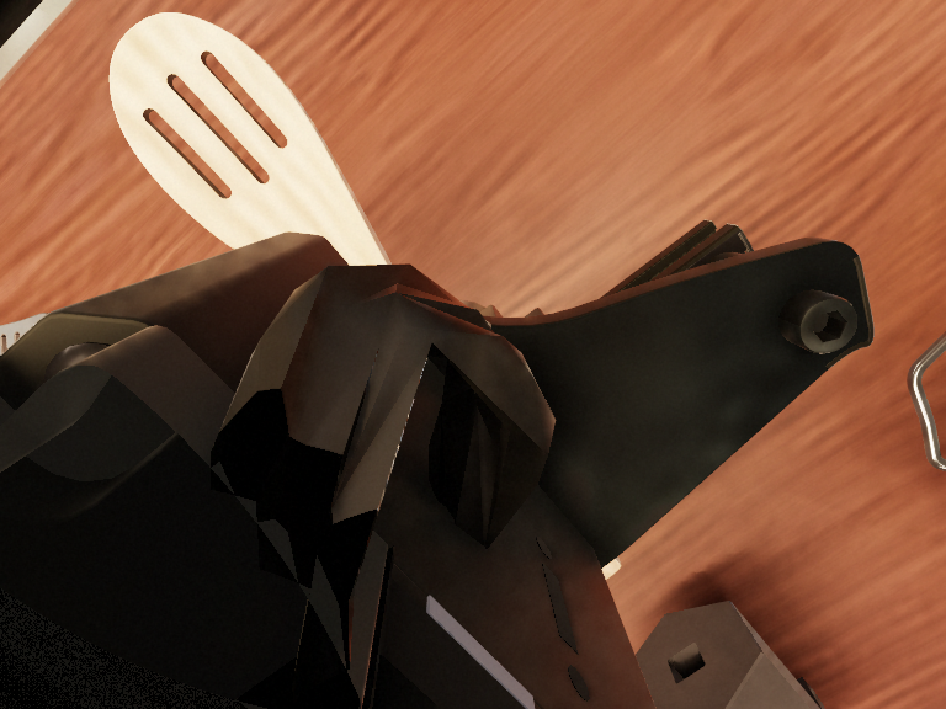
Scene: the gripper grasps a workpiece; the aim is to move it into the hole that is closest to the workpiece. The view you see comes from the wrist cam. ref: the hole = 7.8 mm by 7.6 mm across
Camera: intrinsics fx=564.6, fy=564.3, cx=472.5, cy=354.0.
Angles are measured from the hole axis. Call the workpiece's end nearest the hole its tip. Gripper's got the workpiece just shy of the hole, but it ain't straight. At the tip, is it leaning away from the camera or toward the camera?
Away
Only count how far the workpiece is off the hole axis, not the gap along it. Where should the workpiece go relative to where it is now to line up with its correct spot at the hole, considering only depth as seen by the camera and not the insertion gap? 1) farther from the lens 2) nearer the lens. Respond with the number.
2
